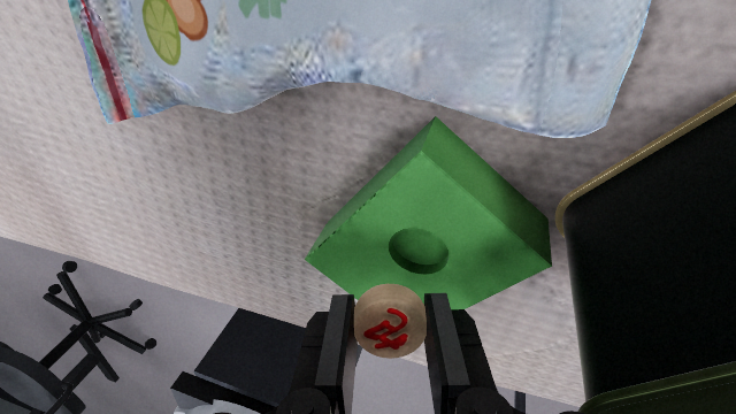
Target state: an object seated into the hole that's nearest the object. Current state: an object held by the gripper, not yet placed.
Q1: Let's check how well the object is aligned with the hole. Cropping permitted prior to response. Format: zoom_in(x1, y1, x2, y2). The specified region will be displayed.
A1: zoom_in(320, 160, 520, 360)
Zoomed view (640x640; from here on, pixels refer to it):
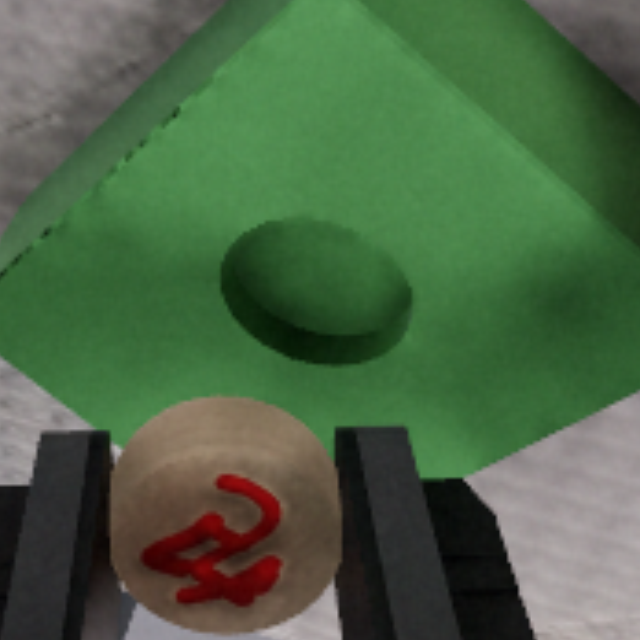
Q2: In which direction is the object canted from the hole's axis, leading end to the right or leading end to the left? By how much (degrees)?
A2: Left, 12 degrees
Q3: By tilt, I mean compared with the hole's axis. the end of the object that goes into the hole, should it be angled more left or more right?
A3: right
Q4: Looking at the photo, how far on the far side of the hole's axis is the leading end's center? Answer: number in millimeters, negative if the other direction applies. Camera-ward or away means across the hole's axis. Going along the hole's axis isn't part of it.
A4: -5.3
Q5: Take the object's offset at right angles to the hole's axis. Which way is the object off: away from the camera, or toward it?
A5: toward
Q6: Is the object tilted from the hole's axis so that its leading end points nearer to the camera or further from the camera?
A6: Further
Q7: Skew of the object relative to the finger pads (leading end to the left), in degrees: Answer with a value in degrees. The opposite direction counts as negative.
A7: 0
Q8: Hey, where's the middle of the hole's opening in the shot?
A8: (314, 295)
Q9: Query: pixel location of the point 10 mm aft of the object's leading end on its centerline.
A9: (225, 548)
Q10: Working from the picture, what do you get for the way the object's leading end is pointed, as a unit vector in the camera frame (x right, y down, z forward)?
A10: [0.04, -0.38, 0.93]
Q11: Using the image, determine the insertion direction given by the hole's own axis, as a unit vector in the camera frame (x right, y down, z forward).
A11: [0.30, -0.58, 0.76]
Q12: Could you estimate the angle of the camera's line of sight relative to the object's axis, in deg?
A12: 37 degrees
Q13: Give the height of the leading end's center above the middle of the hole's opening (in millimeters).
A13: 37.3 mm
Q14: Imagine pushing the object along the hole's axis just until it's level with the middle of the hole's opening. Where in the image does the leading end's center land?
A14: (298, 258)
